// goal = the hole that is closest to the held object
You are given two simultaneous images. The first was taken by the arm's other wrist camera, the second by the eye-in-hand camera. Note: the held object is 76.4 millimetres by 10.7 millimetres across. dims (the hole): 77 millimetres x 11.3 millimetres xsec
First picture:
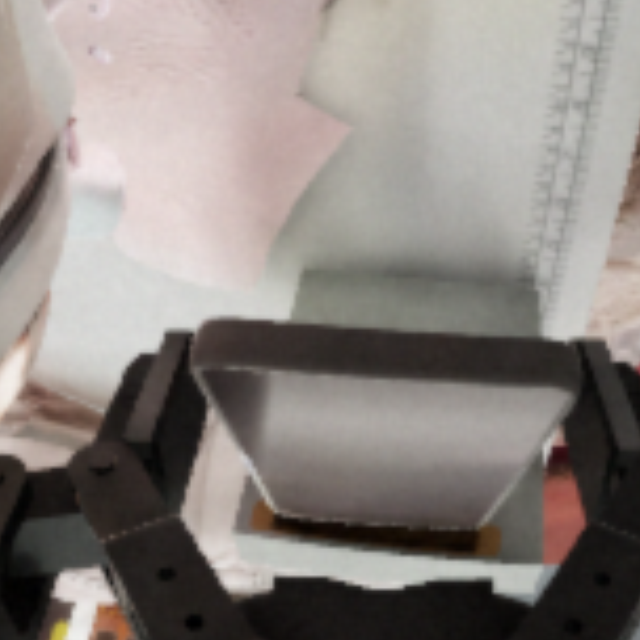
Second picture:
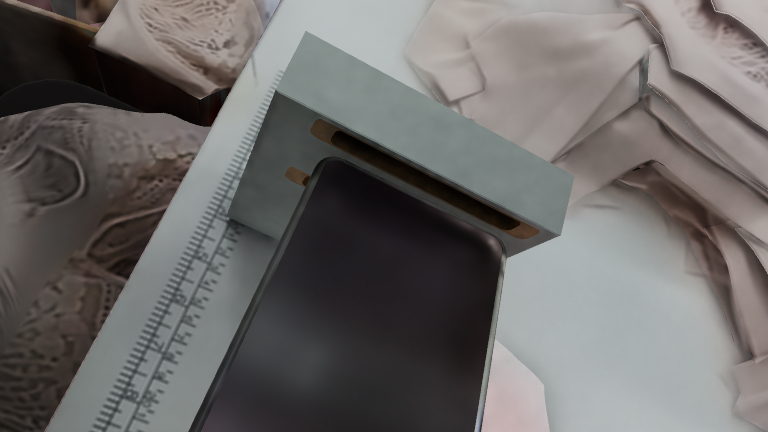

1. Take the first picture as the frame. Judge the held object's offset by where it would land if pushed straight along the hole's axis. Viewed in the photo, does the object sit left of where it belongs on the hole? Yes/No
No
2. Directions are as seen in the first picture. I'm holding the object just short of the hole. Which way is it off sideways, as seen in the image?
Right.
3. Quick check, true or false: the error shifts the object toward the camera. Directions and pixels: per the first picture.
False
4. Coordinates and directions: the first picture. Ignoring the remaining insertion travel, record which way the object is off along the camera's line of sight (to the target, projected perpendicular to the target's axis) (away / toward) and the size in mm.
Away, 3.9 mm
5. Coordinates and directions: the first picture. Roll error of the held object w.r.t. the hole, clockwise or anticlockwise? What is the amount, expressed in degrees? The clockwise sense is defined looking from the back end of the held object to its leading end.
Anticlockwise, 3 deg
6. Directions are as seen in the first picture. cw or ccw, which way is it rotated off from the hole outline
ccw
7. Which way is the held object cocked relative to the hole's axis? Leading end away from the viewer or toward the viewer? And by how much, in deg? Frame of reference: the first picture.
Away, 17 deg
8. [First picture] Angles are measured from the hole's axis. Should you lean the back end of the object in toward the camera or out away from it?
away
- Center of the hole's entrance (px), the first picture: (375, 529)
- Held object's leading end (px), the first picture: (379, 512)
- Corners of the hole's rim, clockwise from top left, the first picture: (275, 503), (479, 526), (478, 552), (269, 529)
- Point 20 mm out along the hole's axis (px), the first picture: (374, 505)
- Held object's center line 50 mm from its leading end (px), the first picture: (380, 482)
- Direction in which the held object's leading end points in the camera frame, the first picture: [-0.05, 0.58, 0.81]
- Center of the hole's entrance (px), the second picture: (427, 183)
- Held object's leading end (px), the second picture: (414, 201)
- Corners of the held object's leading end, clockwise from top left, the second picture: (333, 151), (503, 234), (489, 248), (325, 168)
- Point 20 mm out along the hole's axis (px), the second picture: (410, 230)
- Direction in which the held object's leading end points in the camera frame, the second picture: [0.25, -0.72, 0.65]
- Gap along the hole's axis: 6.9 mm
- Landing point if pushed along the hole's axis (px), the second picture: (420, 186)
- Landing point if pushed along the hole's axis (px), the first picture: (379, 520)
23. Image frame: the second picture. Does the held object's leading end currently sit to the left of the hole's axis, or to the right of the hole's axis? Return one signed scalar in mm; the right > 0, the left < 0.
-2.0
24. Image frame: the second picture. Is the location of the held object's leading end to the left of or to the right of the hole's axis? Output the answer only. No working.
Left
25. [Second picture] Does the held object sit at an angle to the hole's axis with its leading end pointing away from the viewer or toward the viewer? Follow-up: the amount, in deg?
Away, 16 deg
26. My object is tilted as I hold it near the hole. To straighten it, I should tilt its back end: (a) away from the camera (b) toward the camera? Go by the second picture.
a
